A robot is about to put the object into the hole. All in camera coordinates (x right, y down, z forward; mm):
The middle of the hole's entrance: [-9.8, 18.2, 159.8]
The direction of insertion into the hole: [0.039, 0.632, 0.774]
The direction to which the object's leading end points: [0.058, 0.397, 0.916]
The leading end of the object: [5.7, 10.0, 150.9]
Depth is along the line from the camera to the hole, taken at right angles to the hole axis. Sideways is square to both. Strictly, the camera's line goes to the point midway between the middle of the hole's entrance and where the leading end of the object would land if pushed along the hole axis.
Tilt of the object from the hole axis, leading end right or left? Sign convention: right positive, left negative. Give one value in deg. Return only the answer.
2

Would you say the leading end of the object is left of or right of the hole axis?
right

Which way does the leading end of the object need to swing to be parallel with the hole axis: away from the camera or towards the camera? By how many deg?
towards, 16°
